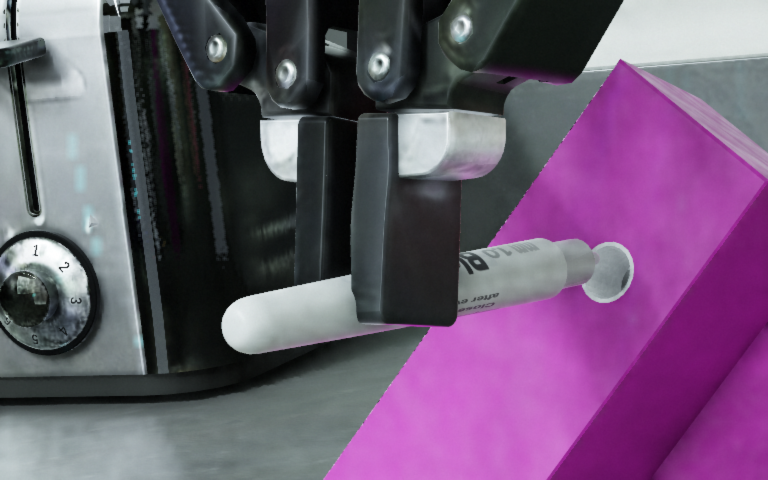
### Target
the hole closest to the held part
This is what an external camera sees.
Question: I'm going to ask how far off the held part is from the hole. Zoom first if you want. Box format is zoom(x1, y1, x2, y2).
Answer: zoom(440, 90, 710, 360)
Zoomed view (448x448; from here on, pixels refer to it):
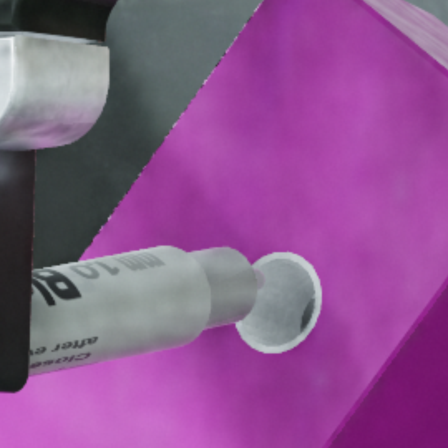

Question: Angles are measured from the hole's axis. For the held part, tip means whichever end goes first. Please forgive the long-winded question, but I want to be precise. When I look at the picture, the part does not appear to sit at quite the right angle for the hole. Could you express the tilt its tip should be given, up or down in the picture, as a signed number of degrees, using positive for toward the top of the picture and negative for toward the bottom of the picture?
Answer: -18°

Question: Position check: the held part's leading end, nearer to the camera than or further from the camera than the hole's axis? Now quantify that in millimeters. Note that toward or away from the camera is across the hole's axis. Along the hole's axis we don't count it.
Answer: 4.0 mm nearer

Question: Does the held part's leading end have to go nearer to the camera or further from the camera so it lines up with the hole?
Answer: further
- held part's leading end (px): (260, 278)
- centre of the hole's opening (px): (277, 302)
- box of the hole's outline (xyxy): [239, 258, 315, 346]
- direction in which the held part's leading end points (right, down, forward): [0.66, -0.11, 0.74]
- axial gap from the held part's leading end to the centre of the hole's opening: 10.9 mm
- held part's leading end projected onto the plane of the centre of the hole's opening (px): (308, 296)
